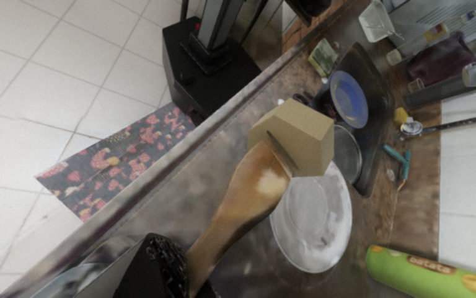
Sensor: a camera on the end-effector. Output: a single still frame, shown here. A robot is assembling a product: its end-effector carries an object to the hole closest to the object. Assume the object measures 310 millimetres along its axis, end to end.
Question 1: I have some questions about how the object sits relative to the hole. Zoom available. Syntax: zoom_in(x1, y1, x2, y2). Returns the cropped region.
zoom_in(160, 68, 390, 298)
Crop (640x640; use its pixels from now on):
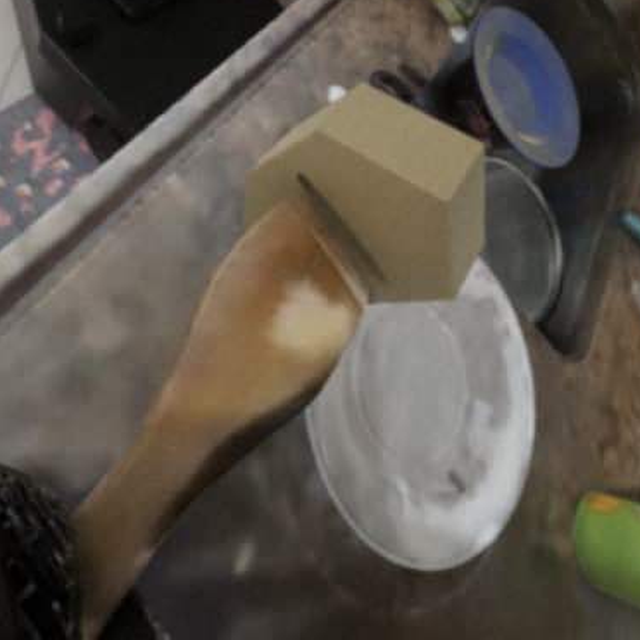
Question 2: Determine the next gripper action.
Swing the object's tail end 16° farther from the camera, pivoting on its leading end. Shift the object 2 mm closer to the camera. Then push it straight in.
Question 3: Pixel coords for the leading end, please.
(332, 242)
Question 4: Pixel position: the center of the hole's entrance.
(343, 230)
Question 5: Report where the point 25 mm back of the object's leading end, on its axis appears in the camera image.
(309, 274)
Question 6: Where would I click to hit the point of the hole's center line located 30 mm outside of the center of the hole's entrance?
(306, 277)
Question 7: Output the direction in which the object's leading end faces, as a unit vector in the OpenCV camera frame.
[0.56, -0.48, 0.68]
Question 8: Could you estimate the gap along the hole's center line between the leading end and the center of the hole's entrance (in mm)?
7
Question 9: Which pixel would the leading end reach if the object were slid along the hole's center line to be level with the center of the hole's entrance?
(340, 232)
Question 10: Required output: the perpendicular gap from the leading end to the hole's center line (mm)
2
